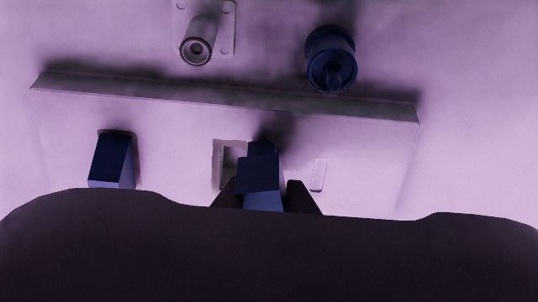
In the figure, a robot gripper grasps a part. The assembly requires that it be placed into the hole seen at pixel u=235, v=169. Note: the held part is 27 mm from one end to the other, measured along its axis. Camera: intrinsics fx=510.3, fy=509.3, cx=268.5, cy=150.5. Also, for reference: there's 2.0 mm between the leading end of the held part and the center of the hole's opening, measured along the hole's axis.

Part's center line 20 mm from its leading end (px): [263, 204]

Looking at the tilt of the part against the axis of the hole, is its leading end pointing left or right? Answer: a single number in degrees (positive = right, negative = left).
-1
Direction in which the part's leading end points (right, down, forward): [0.02, -0.59, 0.81]

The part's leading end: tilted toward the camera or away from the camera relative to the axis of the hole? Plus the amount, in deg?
Away, 1 degree

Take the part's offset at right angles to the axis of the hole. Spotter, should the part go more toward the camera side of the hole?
No

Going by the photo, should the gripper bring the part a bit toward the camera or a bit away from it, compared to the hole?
A bit away from the camera, 6.3 mm.
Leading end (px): [265, 161]
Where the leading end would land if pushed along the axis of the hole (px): [265, 157]
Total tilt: 1 degree
